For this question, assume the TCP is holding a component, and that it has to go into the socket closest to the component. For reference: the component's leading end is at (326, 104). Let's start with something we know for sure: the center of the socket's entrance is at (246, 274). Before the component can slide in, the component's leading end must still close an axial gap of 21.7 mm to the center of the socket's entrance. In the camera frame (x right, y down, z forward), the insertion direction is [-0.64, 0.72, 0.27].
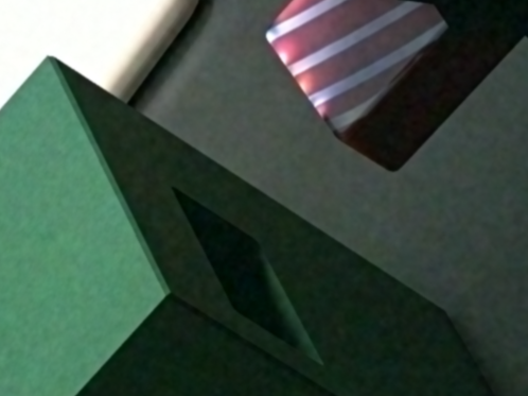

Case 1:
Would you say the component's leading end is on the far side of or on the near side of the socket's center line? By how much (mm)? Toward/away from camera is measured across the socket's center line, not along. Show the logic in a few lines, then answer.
Leading end at (326, 104), socket at (246, 274)
Gap along the axis ≈ 21.7 mm
Pushed straight in, it lands at (217, 225)
Its miss has a component of 16.3 px to the far side
Scale that way ≈ 1.95 px/mm
Offset = 16.3 / 1.95 = 8.4 mm
Final answer: 8.4 mm to the far side
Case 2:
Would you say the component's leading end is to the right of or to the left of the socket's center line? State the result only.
left
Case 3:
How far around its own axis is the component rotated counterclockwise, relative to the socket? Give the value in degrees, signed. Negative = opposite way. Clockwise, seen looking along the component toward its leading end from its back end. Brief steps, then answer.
Across its leading end, its midline runs from (298, 86) to (354, 121)
Matched to the socket, that would run from (296, 83) to (357, 125)
So it's rolled about 9° counterclockwise
Final answer: 9
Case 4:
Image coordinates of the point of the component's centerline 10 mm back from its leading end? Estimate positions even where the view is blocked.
(378, 48)
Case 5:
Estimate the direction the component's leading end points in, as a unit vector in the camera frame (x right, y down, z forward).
[-0.65, 0.72, 0.25]
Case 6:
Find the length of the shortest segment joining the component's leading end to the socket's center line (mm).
10.9
